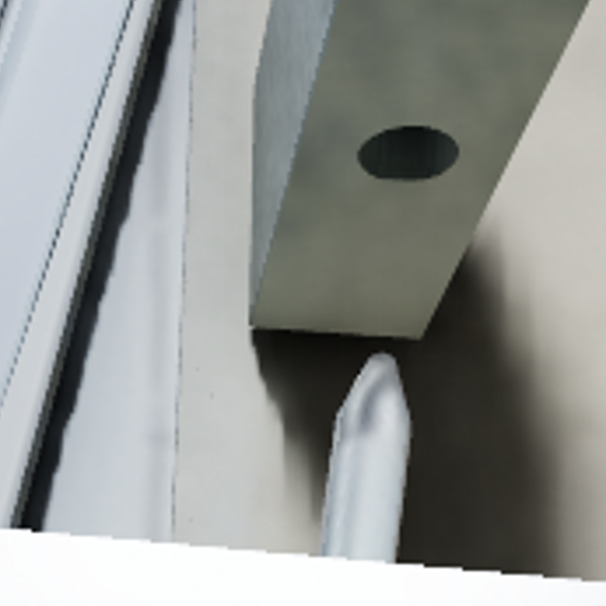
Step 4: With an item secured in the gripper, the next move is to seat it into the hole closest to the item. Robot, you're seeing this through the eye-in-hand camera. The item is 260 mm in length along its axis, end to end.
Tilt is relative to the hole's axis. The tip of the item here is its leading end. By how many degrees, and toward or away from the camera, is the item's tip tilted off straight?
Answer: 15 degrees, away from the camera.
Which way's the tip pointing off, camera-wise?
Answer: Away from the camera.
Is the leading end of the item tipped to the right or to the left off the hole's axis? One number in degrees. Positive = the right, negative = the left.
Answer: 6
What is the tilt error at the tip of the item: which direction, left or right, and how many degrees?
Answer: Right, 6°
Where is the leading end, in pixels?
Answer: [382, 354]
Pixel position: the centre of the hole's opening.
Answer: [408, 154]
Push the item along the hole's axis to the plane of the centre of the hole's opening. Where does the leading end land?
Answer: [383, 153]
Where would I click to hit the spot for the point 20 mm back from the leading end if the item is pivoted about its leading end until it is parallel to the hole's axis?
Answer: [381, 536]
